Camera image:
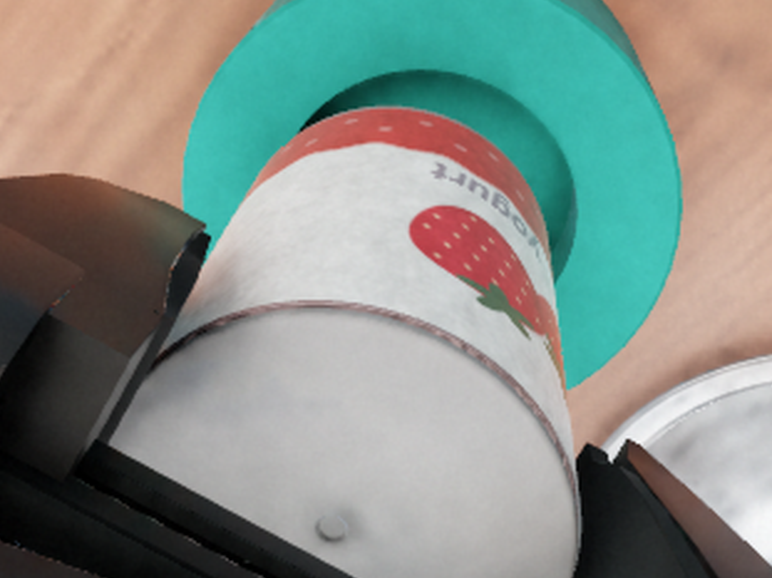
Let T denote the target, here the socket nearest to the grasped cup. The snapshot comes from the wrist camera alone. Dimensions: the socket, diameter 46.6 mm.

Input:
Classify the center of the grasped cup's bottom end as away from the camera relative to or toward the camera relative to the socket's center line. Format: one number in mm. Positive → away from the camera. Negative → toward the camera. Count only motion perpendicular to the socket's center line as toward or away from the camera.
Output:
0.0

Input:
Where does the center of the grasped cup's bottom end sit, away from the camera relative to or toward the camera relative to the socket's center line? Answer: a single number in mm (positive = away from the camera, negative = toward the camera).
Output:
0.0

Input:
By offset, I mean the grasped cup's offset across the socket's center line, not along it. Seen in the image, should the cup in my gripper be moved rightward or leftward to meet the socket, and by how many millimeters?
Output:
Rightward, 3.7 mm

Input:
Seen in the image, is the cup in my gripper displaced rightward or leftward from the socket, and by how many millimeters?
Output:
Leftward, 3.7 mm

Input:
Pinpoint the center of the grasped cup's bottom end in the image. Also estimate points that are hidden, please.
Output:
(392, 249)

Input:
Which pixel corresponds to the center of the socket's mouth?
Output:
(423, 214)

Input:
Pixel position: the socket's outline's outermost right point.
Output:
(574, 241)

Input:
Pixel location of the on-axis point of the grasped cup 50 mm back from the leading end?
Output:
(346, 461)

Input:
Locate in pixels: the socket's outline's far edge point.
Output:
(400, 342)

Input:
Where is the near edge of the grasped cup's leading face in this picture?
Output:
(417, 107)

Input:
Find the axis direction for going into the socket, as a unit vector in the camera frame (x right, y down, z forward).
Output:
[0.14, -0.34, 0.93]

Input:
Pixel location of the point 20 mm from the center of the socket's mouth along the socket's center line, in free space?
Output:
(414, 273)

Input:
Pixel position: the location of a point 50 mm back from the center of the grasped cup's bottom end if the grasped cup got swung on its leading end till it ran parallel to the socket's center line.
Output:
(348, 468)

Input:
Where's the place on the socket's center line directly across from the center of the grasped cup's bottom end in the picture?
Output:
(417, 253)

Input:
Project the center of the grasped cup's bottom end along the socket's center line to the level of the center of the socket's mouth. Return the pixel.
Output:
(400, 209)
